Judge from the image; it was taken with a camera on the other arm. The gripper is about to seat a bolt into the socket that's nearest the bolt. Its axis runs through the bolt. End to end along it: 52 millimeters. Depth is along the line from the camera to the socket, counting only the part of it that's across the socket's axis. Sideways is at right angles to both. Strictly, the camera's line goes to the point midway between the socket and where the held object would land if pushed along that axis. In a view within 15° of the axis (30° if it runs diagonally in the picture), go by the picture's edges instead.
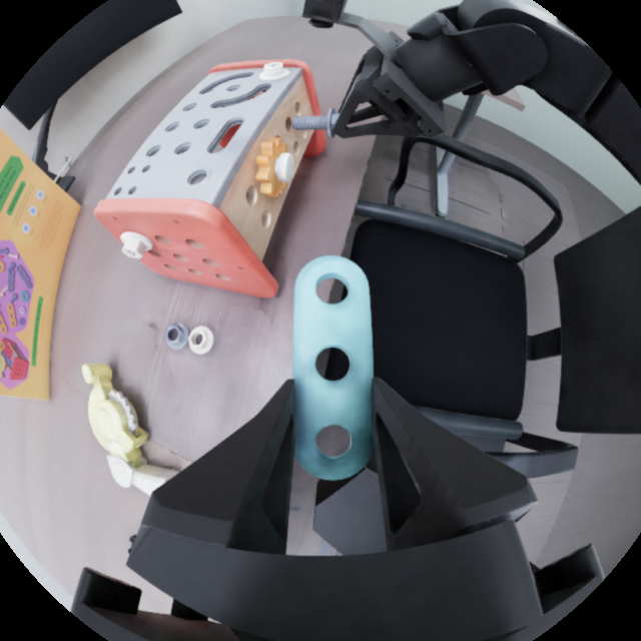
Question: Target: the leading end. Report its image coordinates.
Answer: [294, 122]
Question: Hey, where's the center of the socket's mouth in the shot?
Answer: [288, 124]
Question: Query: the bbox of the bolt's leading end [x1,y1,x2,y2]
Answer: [291, 116, 296, 129]
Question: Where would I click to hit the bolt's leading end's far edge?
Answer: [296, 122]
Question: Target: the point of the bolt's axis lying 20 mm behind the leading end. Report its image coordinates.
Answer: [312, 122]
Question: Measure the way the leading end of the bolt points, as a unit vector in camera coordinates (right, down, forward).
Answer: [-0.97, -0.17, 0.18]
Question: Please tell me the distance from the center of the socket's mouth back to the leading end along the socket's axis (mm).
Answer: 5
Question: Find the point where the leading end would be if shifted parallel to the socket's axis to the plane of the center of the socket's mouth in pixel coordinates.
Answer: [289, 123]
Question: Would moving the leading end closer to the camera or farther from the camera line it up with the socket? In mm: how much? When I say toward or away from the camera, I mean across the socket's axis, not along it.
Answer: Can't tell exactly from this view: probably between 8 mm closer and 3 mm farther. I'd look again from closer, or from another side.
